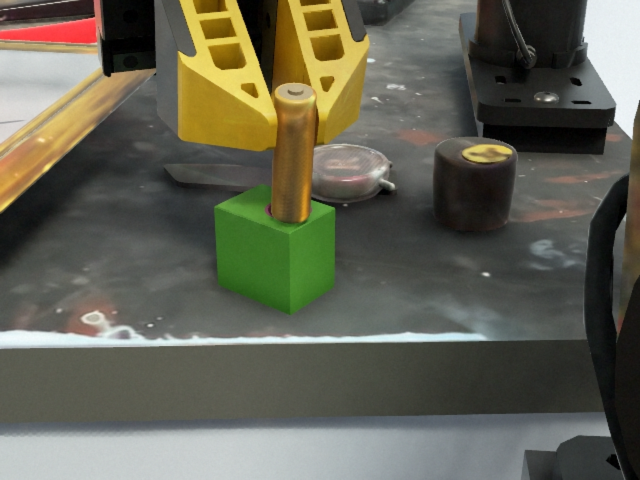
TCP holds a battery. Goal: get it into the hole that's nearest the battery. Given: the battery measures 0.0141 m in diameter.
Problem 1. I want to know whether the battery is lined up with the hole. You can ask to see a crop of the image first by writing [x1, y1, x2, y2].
[210, 80, 410, 280]
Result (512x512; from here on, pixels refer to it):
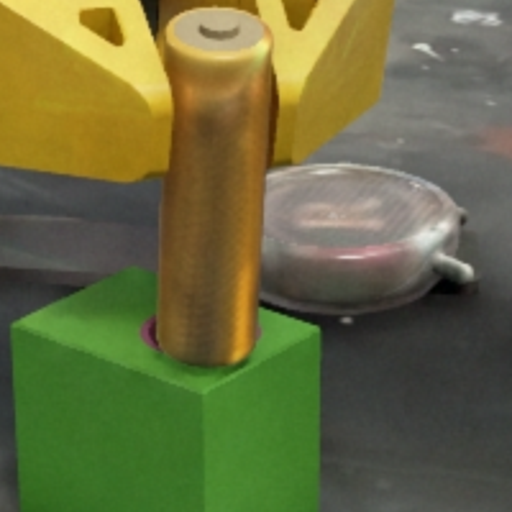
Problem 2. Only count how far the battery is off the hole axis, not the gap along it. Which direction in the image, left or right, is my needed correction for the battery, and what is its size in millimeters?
Left, 1 mm
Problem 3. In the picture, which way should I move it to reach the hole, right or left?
left
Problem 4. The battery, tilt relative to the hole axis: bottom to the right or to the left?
Left
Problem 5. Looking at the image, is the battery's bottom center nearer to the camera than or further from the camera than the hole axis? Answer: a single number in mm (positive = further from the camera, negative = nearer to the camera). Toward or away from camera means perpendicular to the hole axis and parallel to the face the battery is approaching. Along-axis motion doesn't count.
-8
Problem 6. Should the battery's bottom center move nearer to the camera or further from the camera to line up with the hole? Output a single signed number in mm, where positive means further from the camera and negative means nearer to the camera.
+8
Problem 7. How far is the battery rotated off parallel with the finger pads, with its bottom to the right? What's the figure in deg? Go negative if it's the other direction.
0
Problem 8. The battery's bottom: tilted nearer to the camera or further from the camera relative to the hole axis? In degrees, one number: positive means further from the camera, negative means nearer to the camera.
+10
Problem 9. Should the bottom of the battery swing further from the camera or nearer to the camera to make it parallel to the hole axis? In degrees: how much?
Nearer, 10 degrees
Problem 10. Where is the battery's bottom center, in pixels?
(206, 341)
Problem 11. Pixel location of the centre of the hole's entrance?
(200, 331)
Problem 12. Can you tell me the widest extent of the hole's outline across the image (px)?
105 px
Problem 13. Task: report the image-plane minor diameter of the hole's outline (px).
44 px
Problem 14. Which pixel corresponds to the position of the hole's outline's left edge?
(147, 331)
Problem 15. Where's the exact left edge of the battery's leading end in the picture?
(156, 340)
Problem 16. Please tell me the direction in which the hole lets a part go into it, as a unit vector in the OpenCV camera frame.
[0.00, 0.89, 0.45]
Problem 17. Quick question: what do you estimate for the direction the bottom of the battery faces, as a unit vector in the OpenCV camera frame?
[-0.05, 0.80, 0.60]
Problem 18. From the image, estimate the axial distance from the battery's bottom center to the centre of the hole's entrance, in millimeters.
2 mm
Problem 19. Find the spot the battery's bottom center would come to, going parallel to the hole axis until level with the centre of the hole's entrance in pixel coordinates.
(207, 354)
